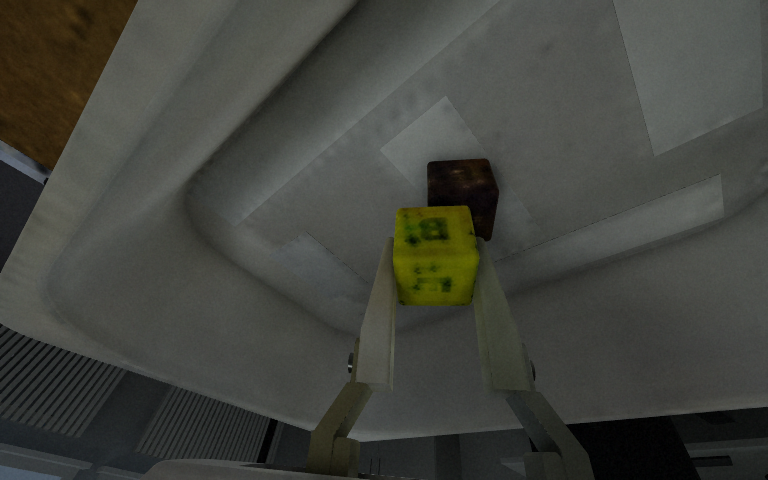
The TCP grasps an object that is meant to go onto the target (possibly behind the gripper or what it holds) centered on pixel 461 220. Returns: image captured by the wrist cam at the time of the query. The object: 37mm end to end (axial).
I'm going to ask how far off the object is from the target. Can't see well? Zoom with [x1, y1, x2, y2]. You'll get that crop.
[310, 120, 520, 330]
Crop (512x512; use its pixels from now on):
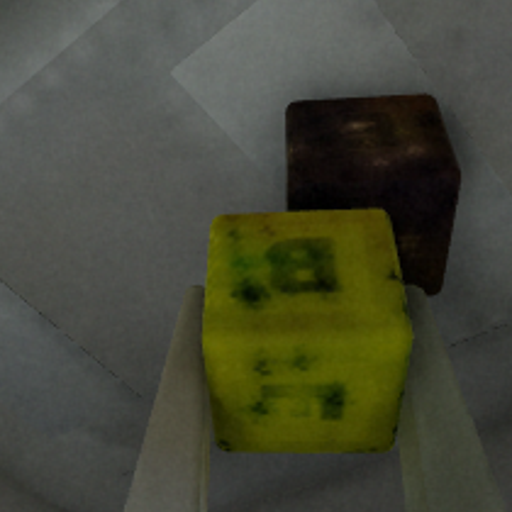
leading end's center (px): (297, 270)
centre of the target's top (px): (370, 244)
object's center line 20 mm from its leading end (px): (301, 338)
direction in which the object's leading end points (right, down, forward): [0.08, -0.71, 0.70]
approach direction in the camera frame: [0.09, -0.68, 0.73]
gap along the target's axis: 8.0 mm
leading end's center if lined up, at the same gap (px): (373, 267)
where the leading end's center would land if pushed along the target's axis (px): (296, 247)
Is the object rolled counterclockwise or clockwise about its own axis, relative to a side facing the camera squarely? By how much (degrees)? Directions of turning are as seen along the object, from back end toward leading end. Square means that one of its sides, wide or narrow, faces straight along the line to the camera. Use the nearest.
clockwise, 3 degrees
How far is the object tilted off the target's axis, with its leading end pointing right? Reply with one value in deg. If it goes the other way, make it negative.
0
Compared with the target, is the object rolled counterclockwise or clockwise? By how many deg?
0 degrees
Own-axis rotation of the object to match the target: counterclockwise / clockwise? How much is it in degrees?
0 degrees
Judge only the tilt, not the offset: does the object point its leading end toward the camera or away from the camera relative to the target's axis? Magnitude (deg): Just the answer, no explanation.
toward, 2 degrees
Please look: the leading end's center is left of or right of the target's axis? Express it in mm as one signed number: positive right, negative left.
-16.3
